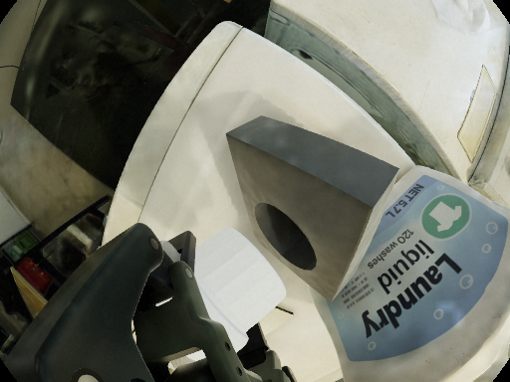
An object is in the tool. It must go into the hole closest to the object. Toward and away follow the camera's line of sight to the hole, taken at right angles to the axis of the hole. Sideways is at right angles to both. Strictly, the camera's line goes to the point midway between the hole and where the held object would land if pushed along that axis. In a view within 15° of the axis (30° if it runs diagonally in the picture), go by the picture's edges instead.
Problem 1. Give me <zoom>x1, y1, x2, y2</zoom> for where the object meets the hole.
<zoom>170, 150, 360, 340</zoom>
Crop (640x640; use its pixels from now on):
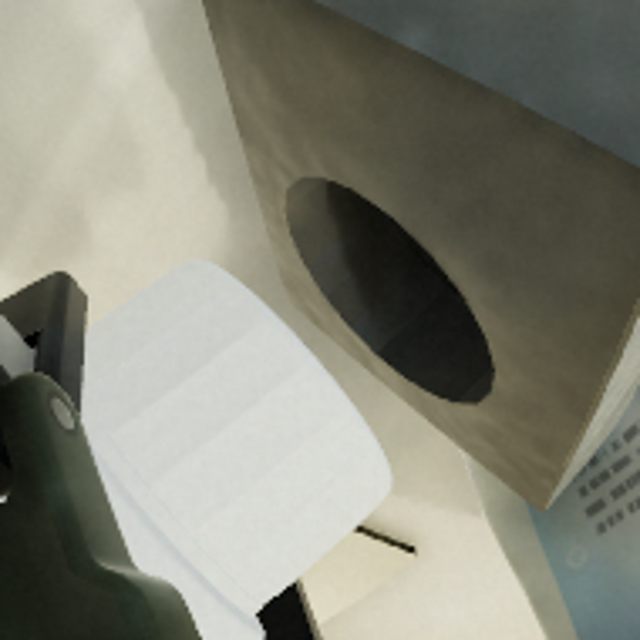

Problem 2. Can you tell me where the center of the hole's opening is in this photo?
[381, 297]

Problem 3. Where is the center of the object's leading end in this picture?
[289, 376]

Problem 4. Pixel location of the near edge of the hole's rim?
[430, 253]

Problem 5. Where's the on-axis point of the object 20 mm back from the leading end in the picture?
[205, 442]

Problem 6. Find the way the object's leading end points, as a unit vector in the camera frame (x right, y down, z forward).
[0.75, -0.53, 0.38]

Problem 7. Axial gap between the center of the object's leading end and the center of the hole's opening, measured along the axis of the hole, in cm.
2.63 cm

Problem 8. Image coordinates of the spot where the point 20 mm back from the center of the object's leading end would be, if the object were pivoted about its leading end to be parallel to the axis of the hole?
[206, 442]

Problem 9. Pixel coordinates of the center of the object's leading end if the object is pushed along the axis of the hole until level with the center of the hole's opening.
[388, 292]

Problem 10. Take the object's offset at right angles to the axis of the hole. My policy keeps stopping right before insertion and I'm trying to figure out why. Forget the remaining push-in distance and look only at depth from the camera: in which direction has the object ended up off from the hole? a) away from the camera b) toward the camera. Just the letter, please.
b

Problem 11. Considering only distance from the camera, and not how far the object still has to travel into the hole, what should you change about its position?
Move it farther from the camera
